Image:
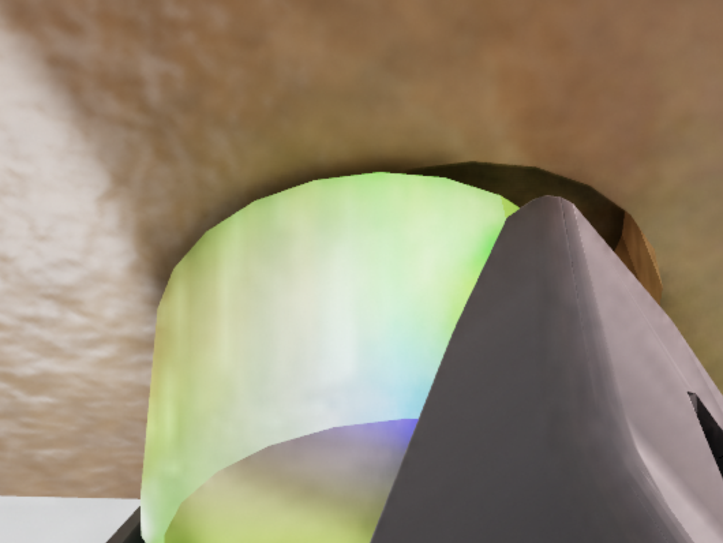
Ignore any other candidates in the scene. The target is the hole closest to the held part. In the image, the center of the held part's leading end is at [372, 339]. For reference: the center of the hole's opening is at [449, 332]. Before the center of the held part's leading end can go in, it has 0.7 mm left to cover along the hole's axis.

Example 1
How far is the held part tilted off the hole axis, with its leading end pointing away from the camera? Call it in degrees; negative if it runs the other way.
-1
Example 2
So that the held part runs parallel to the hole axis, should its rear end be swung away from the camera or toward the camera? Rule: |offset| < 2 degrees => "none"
none
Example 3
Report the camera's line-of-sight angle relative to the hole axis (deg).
48 degrees
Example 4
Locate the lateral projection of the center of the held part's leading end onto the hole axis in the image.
[450, 340]
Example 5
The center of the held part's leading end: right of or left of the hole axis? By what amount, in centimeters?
left, 0.56 cm
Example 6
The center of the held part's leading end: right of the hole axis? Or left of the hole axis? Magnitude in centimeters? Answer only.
left, 0.56 cm
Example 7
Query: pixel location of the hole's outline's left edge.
[240, 360]
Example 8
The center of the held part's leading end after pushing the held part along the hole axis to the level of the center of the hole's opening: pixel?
[372, 332]
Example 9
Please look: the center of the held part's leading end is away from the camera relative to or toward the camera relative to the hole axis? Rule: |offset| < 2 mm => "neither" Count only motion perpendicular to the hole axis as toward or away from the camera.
neither
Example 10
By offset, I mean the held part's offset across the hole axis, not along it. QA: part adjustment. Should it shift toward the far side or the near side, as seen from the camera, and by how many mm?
Far side, 1.2 mm
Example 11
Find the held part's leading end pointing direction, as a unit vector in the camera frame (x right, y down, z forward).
[-0.08, -0.75, 0.66]
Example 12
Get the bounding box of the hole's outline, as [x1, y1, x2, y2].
[235, 161, 662, 455]
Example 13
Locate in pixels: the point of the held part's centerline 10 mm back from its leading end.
[383, 455]
